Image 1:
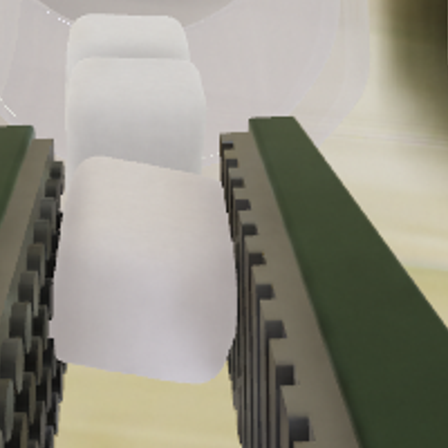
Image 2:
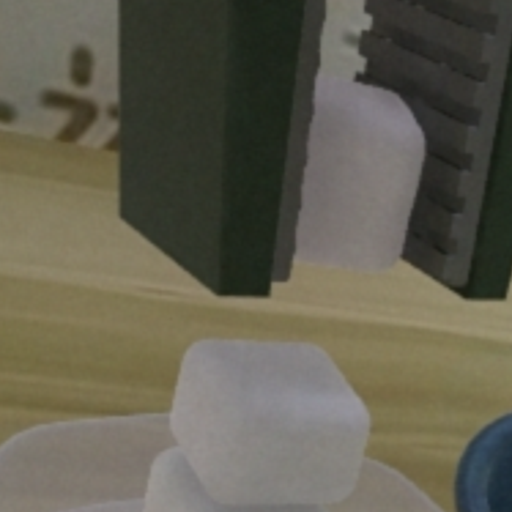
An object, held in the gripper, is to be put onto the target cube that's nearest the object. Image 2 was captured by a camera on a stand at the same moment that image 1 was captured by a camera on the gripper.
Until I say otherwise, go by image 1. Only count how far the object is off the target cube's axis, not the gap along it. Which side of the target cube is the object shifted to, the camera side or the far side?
The camera side, 2 mm.

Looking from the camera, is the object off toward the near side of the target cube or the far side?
Near side

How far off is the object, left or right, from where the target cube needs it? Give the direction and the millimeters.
1 mm right

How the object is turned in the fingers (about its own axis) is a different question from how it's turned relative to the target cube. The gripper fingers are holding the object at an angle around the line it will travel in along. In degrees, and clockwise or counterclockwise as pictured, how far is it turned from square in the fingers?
15 degrees, clockwise

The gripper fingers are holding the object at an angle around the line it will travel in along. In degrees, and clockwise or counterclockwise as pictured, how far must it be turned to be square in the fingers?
15 degrees, counterclockwise

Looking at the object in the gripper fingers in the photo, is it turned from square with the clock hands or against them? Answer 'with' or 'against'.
with

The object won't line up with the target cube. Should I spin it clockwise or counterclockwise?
Spin it 10° counterclockwise.
